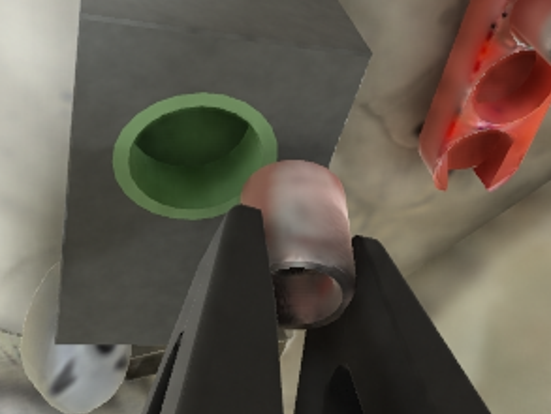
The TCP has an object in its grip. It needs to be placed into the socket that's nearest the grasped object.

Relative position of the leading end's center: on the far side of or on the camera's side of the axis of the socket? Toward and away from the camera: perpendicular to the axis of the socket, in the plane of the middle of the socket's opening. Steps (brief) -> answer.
Leading end at [292, 199], socket at [196, 161]
Gap along the axis ≈ 6.7 mm
Pushed straight in, it lands at [281, 168]
Its miss has a component of 28.7 px away from the camera
Scale that way ≈ 5.54 px/mm
Offset = 28.7 / 5.54 = 5.2 mm
Answer: Far side
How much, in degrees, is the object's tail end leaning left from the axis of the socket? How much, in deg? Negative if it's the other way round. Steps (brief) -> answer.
Leading end at [292, 199]
10 mm back along its center line: [295, 254]
If it were straight, that would be at [310, 253]
The difference has a component of 14.5 px left
At about 8.19 px/mm, that's 14.5 / 8.19 = 1.8 mm
Its tail end leans asin(1.8 / 10) = 10° that way, so its leading end points right
Answer: 10
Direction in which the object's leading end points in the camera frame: [0.01, -0.65, 0.76]
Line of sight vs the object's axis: 42°
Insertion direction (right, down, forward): [-0.17, -0.64, 0.75]
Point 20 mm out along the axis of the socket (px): [215, 269]
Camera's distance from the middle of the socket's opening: 8.7 cm
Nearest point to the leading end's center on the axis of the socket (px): [202, 192]
